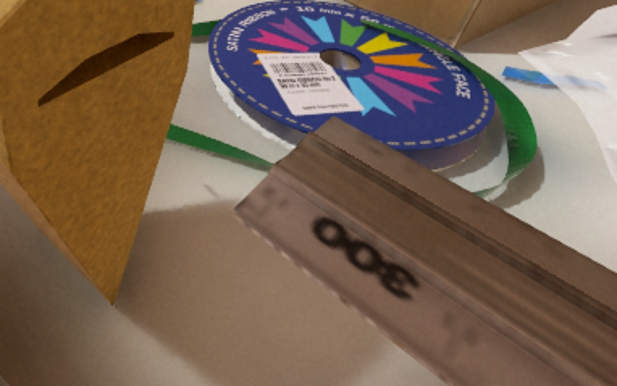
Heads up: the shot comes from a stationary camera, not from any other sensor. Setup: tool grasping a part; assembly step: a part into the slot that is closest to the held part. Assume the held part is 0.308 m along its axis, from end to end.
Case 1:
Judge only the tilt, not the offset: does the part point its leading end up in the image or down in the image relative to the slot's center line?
Up
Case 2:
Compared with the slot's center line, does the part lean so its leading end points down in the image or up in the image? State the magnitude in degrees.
3 degrees up
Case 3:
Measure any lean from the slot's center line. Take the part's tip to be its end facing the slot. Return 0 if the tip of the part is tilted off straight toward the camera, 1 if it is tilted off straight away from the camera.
0
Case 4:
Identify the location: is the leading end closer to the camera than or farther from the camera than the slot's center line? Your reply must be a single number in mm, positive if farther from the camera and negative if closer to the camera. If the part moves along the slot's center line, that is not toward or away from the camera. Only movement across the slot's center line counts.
12.5
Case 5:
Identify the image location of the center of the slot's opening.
(114, 56)
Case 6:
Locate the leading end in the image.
(289, 154)
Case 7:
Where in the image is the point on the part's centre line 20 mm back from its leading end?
(415, 234)
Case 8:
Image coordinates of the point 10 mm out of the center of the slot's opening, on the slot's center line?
(154, 80)
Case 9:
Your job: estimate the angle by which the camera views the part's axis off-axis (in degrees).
77
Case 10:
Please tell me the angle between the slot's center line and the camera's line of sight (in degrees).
52
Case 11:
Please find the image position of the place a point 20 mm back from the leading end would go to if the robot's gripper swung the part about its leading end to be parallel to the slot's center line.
(419, 229)
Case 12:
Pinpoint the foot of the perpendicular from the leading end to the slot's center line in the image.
(267, 146)
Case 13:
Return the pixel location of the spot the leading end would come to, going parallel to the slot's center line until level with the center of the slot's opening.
(148, 73)
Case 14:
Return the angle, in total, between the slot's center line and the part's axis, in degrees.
3
